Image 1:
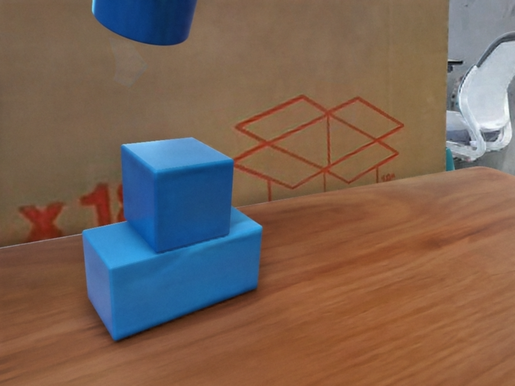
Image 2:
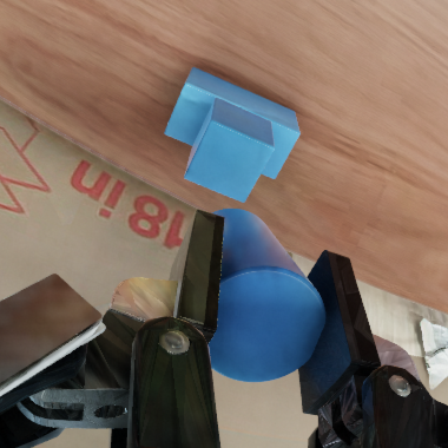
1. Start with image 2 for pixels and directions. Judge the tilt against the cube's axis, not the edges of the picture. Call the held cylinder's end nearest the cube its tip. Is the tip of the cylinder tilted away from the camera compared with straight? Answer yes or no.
yes
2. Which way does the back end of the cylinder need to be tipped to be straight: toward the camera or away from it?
The back end needs to be tipped away from the camera.
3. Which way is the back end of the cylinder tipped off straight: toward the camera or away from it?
The back end is tipped toward the camera.
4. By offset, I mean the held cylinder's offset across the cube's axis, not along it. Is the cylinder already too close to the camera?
No
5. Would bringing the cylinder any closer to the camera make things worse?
No
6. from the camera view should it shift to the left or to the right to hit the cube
to the left
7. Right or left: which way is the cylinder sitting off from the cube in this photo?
right
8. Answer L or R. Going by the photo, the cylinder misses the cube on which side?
R
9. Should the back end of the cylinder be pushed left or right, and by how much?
Left, 6°
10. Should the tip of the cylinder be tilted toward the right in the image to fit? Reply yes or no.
yes
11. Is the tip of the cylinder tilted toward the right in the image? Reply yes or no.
no
